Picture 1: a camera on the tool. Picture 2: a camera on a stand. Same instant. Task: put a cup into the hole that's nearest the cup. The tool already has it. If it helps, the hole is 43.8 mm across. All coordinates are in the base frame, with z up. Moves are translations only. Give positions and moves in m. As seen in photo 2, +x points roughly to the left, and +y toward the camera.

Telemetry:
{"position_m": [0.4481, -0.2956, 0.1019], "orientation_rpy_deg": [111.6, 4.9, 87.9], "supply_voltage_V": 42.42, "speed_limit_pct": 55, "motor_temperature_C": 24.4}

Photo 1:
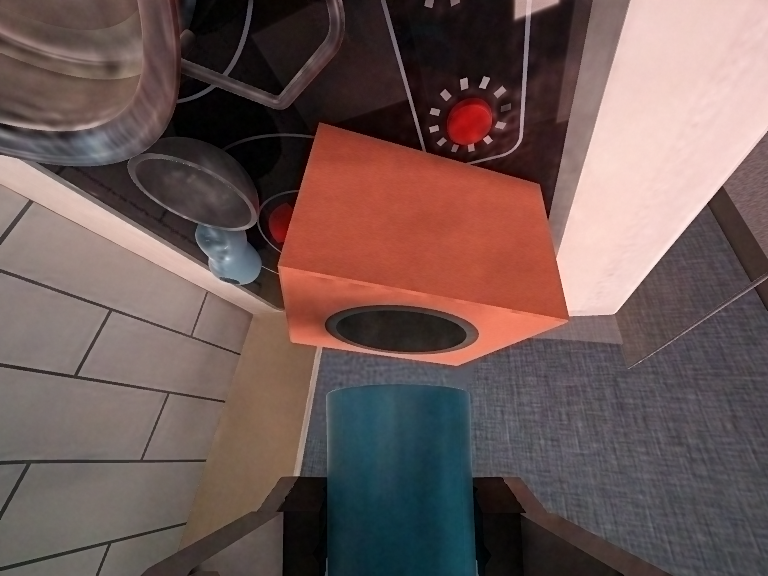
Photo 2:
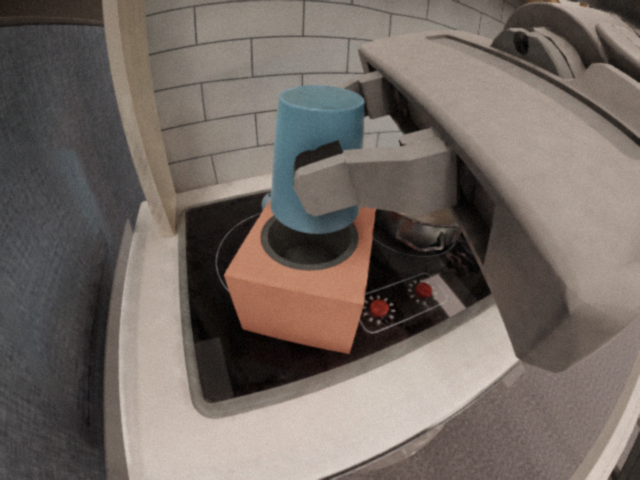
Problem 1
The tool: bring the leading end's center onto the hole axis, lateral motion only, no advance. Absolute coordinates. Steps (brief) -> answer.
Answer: Now at [0.4481, -0.2956, 0.1019]
Move by [0.0025, -0.0003, 0.0000]
x: 0.4481 + 0.0025 = 0.4506
y: -0.2956 - 0.0003 = -0.2959
z: 0.1019 + 0.0000 = 0.1019
Answer: [0.4506, -0.2959, 0.1019]
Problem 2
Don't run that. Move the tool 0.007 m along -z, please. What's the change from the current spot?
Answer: [0.0000, 0.0000, -0.0070]
